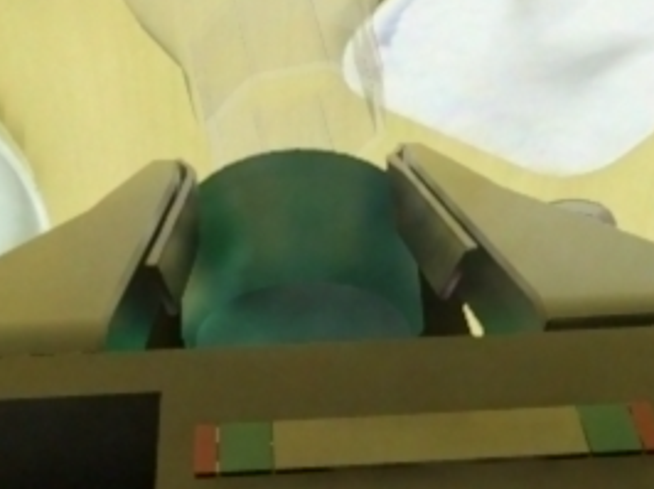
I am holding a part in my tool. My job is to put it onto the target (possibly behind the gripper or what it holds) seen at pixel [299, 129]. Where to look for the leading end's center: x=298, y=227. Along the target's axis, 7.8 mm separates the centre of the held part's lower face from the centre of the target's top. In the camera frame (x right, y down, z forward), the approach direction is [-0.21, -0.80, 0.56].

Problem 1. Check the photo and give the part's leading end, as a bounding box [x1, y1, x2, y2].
[178, 148, 417, 296]

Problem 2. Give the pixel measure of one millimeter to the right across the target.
7.7

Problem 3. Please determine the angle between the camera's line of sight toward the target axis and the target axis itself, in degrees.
49.2°

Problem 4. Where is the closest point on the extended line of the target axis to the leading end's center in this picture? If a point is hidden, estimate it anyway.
x=310, y=174

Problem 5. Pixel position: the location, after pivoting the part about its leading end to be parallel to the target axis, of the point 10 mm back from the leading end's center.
x=312, y=288

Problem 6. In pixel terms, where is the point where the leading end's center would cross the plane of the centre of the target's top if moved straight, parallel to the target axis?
x=287, y=183

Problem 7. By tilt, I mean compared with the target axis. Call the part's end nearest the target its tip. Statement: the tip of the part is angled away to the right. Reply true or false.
true

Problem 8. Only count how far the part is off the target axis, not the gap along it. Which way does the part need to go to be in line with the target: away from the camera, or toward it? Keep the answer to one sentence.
It needs to go toward the camera.

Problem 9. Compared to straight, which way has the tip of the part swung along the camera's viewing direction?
Away from the camera

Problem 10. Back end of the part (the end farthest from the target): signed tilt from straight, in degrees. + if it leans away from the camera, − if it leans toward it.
-2.1°
